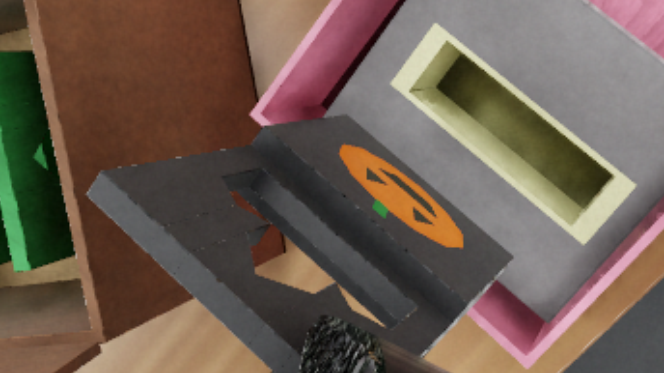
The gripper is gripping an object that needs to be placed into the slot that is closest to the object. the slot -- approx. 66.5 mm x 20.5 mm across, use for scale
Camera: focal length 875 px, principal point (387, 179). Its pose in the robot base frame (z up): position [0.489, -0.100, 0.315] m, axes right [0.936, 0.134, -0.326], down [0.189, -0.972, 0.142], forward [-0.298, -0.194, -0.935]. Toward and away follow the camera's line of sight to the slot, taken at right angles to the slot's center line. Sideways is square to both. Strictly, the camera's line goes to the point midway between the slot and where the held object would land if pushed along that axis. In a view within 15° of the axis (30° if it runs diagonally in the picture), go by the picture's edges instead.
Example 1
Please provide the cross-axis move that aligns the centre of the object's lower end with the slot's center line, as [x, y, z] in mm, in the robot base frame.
[19.7, 22.7, 0.0]
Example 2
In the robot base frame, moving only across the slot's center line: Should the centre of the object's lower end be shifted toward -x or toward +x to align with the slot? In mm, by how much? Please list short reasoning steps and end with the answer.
Move toward the bottom of the picture ≈ -6.0 mm, along [0.61, -0.79, 0.00]
Move further from the camera ≈ -29.5 mm, along [-0.79, -0.61, 0.00]
x: -6.0 × 0.61 + -29.5 × -0.79 = 19.6 mm
Final answer: 19.6 mm +x
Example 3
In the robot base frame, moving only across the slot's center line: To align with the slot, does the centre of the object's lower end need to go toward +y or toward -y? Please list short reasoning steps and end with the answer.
Move toward the bottom of the picture ≈ -6.0 mm, along [0.61, -0.79, 0.00]
Move further from the camera ≈ -29.5 mm, along [-0.79, -0.61, 0.00]
y: -6.0 × -0.79 + -29.5 × -0.61 = 22.7 mm
Final answer: +y
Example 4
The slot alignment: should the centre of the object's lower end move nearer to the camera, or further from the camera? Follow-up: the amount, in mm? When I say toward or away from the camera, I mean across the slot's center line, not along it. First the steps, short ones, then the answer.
Leading end at (410, 207), slot at (508, 132)
Gap along the axis ≈ 28.6 mm
Pushed straight in, it lands at (437, 191)
Its miss has a component of 90.7 px further from the camera
Scale that way ≈ 3.08 px/mm
Offset = 90.7 / 3.08 = 29.4 mm
Final answer: 29.4 mm nearer
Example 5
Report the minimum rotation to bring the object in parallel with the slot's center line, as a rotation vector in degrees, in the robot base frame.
[1, 1, 0]
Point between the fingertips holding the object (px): (322, 352)
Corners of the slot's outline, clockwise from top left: (446, 39), (615, 176), (571, 227), (408, 91)
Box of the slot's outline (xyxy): [408, 39, 615, 227]
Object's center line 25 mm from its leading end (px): (380, 221)
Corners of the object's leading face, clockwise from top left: (346, 113), (515, 257), (475, 303), (313, 160)
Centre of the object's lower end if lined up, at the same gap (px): (488, 142)
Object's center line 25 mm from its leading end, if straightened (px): (381, 223)
